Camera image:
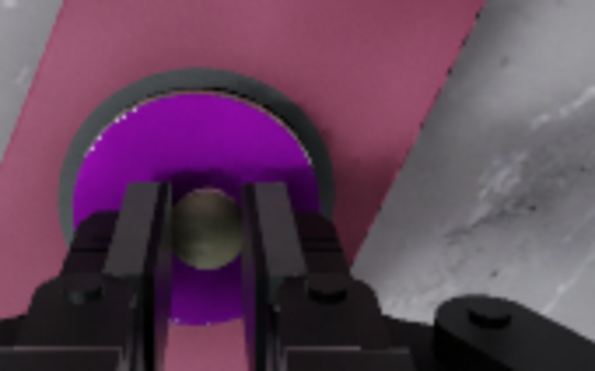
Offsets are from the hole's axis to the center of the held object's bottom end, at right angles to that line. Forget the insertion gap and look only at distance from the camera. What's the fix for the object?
Move it away from the camera.
